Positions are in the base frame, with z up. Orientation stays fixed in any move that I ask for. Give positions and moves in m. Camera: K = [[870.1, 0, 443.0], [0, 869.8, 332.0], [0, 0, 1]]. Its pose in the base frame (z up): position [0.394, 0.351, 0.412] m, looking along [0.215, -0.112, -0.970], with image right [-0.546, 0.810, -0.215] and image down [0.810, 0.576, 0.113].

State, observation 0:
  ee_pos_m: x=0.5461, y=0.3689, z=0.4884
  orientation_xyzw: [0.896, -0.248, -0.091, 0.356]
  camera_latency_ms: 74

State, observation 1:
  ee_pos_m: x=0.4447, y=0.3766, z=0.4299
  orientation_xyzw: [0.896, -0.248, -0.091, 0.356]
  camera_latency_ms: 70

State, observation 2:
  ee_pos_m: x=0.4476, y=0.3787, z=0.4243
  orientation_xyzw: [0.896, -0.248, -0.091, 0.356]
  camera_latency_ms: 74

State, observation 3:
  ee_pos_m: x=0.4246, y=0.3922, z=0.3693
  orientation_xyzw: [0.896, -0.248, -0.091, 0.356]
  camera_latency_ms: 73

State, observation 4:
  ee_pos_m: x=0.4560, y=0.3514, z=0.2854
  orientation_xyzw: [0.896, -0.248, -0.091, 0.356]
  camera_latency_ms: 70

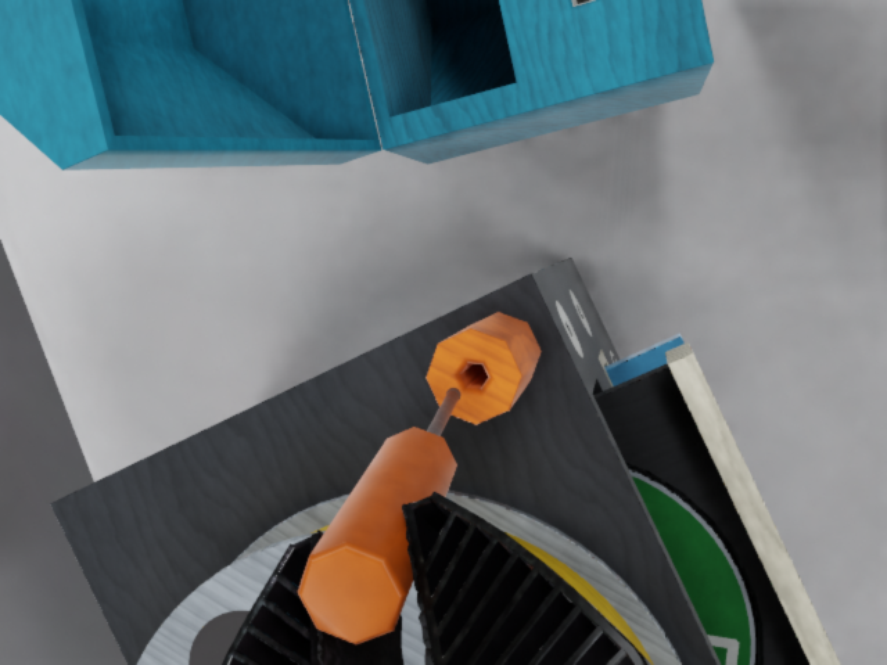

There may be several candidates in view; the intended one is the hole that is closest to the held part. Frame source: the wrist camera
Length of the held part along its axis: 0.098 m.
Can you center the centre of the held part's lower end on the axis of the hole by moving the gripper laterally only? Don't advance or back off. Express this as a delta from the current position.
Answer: x=-0.0053, y=0.0013, z=0.0000

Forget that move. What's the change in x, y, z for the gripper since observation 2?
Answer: x=0.0084, y=-0.0273, z=-0.1389
